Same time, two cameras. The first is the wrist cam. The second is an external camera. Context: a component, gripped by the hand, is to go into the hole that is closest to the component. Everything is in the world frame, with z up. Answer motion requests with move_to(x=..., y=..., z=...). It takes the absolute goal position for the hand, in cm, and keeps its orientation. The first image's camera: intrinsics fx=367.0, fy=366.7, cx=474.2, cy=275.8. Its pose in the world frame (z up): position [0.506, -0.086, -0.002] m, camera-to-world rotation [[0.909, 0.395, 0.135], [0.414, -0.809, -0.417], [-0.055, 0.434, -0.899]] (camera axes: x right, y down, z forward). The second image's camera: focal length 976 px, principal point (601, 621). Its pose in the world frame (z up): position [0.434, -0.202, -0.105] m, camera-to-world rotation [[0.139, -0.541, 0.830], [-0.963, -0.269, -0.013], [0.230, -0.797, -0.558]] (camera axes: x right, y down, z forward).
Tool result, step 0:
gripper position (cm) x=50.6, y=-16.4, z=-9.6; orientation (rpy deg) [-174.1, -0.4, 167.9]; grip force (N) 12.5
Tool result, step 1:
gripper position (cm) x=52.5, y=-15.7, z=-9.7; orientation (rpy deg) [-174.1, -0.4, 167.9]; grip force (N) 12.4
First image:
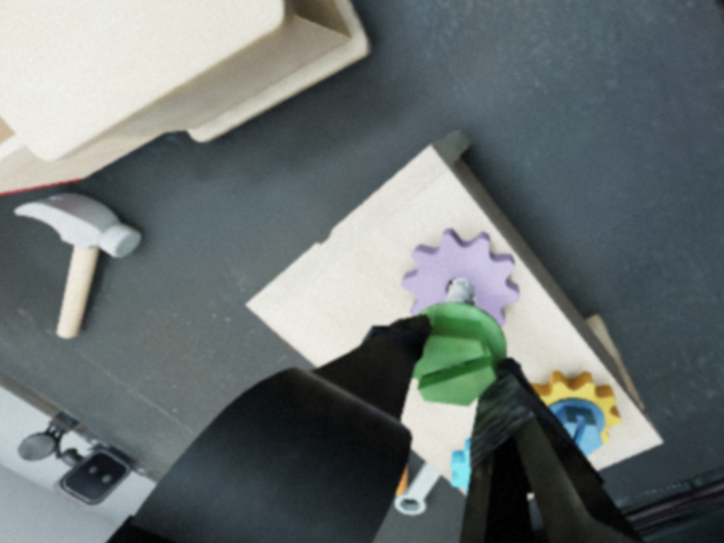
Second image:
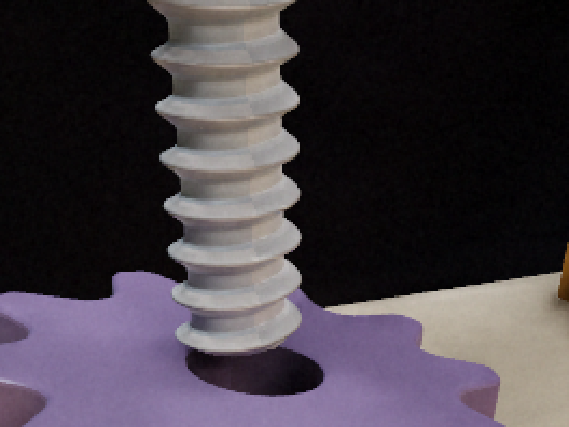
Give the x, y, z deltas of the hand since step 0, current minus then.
x=1.9, y=0.7, z=-0.1
